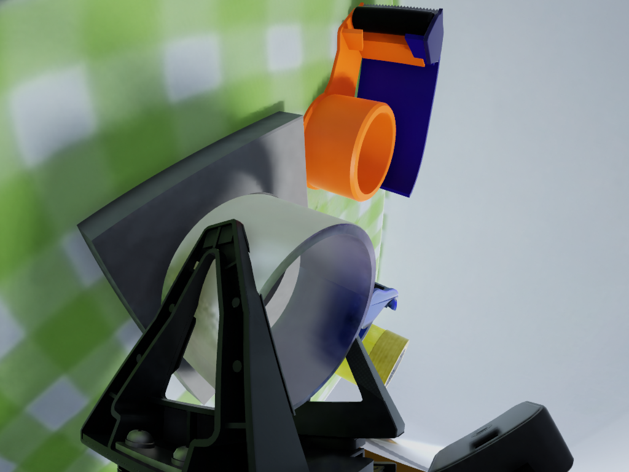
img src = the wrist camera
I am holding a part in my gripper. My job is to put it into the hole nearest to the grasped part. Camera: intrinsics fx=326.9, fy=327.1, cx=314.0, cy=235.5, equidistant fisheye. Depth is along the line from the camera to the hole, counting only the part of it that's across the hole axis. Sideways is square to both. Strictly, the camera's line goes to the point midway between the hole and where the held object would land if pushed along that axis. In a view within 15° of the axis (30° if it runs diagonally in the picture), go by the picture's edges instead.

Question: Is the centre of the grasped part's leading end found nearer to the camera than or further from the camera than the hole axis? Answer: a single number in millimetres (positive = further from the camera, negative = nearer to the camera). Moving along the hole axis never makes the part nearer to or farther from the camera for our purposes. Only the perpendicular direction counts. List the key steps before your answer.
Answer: Leading end at (244, 285), hole at (245, 268)
Gap along the axis ≈ 24.0 mm
Pushed straight in, it lands at (209, 265)
Its miss has a component of 33.2 px nearer to the camera
Scale that way ≈ 1.15 px/mm
Offset = 33.2 / 1.15 = 28.9 mm
Final answer: -28.9
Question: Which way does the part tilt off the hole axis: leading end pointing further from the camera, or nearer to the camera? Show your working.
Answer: If it were straight, the part would be seen about 56° from end-on
It's seen about 48° from end-on
Its tail end leans 56 - 48 = 8° nearer to the camera, so its leading end points further from the camera
Final answer: Further
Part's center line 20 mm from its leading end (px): (274, 304)
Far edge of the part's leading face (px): (289, 308)
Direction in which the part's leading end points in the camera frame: [-0.77, -0.30, 0.57]
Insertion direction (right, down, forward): [-0.83, -0.34, 0.45]
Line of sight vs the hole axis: 55°
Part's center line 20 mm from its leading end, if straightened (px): (278, 305)
